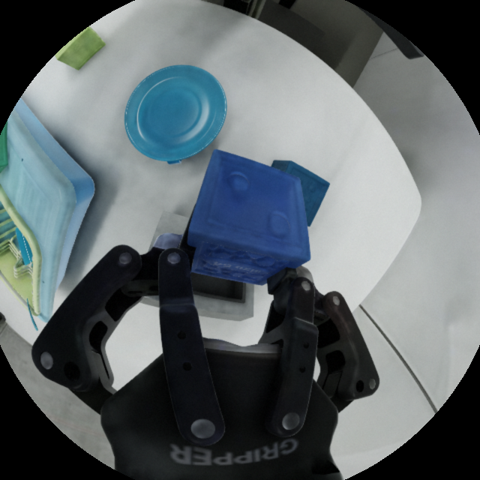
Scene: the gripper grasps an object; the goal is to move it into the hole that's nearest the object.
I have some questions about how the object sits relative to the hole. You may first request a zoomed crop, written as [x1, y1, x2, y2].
[120, 130, 320, 330]
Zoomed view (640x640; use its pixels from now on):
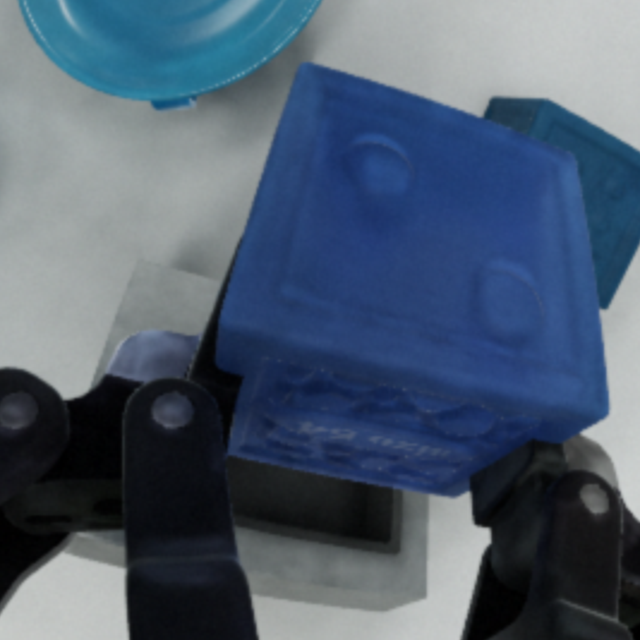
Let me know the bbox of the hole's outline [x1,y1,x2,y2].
[191, 329, 397, 544]
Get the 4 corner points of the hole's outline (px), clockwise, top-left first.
[229, 329], [397, 374], [391, 544], [191, 506]
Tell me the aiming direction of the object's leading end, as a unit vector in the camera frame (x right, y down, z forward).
[-0.31, 0.43, 0.85]
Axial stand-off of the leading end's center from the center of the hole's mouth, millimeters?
40 mm
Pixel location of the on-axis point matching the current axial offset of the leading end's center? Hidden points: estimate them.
[355, 361]
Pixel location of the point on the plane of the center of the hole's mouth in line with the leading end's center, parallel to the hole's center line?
[301, 434]
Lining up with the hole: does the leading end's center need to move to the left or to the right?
right
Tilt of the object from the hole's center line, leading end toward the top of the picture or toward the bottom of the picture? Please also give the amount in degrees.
up, 6.1°
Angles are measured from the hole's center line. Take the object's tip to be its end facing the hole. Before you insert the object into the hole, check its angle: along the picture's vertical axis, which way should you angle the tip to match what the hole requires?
Down
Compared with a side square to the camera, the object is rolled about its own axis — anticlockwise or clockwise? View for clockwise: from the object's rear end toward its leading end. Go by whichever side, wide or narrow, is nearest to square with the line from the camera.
anticlockwise
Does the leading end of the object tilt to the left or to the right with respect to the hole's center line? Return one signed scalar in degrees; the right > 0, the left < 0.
4.7
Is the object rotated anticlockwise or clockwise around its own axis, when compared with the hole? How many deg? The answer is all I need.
clockwise, 0.2°
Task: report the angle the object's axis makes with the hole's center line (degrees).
7.7°
